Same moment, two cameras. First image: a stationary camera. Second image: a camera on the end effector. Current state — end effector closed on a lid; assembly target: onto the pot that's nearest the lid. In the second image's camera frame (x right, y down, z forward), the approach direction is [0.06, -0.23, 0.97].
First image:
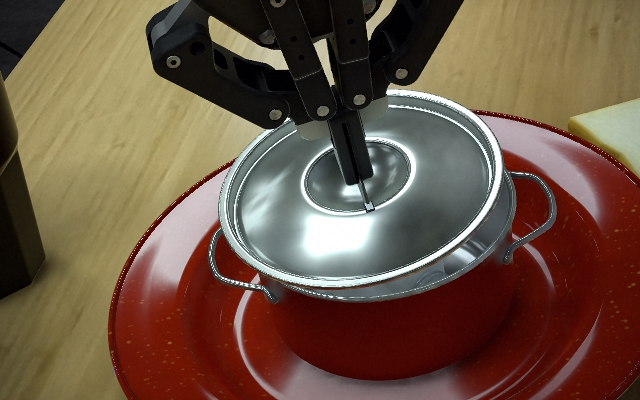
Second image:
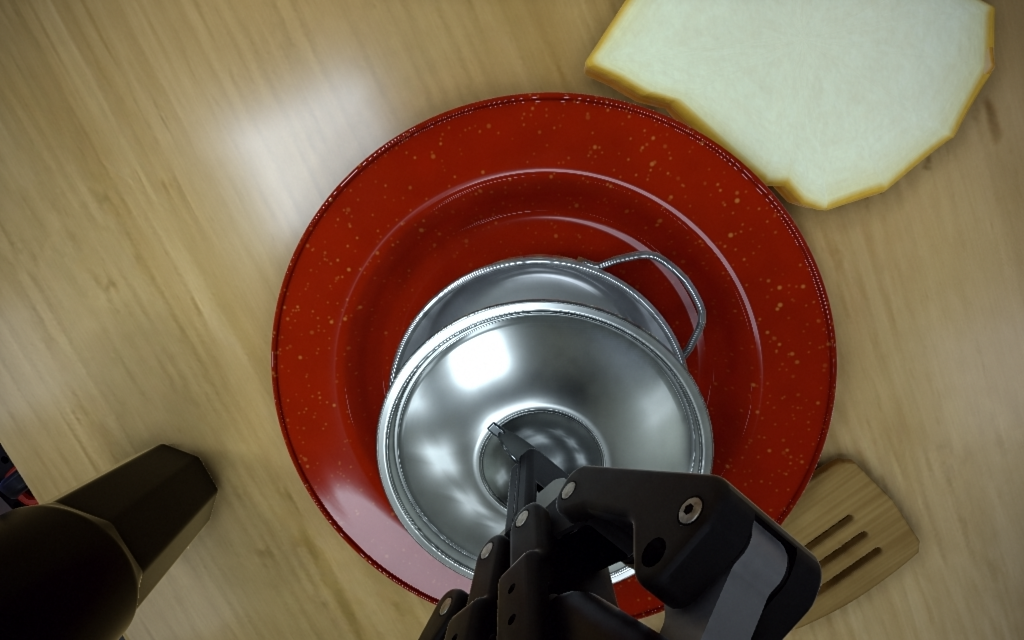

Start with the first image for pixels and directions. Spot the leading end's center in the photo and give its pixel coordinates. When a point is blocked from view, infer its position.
(361, 190)
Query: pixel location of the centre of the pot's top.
(376, 205)
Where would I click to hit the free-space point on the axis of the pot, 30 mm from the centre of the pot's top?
(367, 150)
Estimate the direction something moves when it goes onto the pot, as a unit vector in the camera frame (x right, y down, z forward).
[0.16, 0.78, 0.61]
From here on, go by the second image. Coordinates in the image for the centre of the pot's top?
(537, 409)
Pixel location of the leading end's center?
(542, 452)
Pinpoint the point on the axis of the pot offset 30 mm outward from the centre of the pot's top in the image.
(536, 442)
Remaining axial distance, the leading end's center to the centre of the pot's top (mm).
16.5 mm
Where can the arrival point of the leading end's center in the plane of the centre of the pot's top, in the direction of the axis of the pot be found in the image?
(542, 434)
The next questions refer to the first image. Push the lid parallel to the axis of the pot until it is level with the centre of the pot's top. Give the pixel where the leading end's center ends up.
(366, 220)
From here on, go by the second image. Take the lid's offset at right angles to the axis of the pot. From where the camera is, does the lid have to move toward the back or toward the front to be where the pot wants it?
front
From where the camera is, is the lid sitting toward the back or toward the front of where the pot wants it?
back
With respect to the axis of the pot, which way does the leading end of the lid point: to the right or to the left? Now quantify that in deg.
0.2° left
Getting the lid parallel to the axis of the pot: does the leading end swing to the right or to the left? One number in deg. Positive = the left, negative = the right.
-0.2
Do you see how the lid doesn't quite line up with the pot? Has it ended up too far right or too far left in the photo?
It's ended up too far right.
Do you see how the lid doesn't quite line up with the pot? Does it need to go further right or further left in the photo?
It needs to go further left.
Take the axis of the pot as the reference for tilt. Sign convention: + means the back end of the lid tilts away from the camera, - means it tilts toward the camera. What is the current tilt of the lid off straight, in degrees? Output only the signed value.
+5.1
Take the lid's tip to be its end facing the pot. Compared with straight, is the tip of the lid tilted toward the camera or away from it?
The tip is tilted 5.1° toward the camera.
